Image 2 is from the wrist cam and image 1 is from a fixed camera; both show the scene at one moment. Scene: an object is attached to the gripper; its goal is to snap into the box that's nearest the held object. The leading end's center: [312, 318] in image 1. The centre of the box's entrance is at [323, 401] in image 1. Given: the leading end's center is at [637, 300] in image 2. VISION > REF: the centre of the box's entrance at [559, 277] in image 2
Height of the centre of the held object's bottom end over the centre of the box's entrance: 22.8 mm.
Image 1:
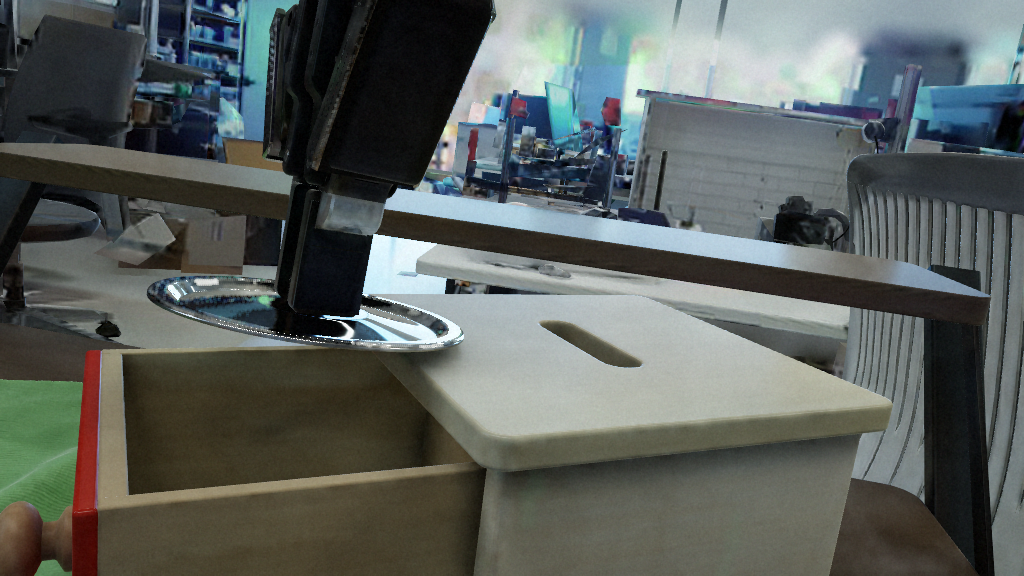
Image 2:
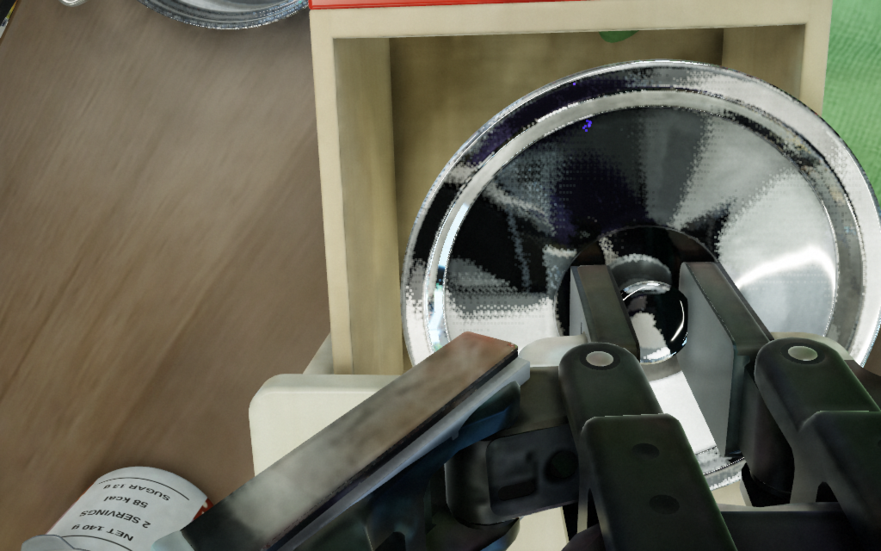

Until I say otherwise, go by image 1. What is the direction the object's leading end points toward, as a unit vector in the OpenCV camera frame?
[-0.19, 0.98, 0.10]

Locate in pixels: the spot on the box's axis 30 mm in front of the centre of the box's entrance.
[331, 308]

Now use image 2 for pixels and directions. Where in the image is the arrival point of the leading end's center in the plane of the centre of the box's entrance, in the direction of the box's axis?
[625, 270]

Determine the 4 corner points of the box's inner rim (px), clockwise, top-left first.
[331, 36], [807, 22], [764, 494], [359, 483]

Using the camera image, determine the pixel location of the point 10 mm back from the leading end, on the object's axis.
[646, 320]

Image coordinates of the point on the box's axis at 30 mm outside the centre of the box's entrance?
[564, 320]

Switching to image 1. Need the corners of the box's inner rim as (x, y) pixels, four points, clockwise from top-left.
[121, 353], [433, 348], [559, 456], [127, 495]

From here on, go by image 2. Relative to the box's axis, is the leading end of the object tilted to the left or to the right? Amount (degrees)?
2.0° left

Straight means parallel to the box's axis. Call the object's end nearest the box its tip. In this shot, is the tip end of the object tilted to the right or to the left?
It's tilted to the left.

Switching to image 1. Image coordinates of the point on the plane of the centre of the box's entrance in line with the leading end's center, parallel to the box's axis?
[307, 384]

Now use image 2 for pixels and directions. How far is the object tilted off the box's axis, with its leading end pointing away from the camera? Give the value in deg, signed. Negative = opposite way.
-6.2

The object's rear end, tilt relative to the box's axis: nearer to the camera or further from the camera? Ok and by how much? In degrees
6.2° further

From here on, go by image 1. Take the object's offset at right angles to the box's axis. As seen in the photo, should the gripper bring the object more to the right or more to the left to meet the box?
It should bring it more to the right.

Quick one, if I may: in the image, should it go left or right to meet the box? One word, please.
right
